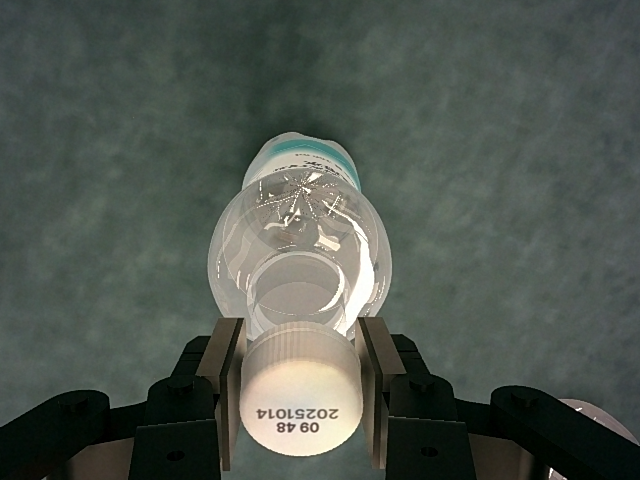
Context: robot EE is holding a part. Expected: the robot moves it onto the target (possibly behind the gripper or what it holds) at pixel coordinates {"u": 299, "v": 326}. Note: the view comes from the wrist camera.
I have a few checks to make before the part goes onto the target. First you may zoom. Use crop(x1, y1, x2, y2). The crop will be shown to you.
crop(170, 230, 420, 480)
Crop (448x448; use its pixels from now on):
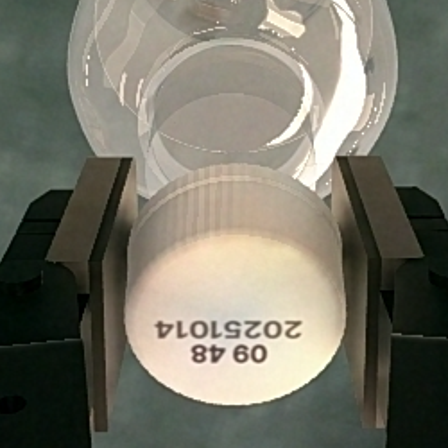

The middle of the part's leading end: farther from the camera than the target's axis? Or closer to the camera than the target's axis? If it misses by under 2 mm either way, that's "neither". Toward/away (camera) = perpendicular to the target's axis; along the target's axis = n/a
farther

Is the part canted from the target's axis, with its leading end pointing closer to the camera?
yes

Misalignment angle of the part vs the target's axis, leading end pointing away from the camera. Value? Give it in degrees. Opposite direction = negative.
-6.4
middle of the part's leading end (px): (235, 253)
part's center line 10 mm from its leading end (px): (235, 300)
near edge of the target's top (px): (232, 92)
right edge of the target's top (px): (317, 173)
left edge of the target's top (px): (144, 172)
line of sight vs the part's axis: 37.3 degrees
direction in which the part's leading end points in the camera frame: [-0.03, -0.42, 0.91]
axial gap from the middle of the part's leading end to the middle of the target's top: 5.8 mm
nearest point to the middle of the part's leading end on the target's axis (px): (230, 191)
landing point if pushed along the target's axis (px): (235, 232)
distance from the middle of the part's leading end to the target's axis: 9.8 mm
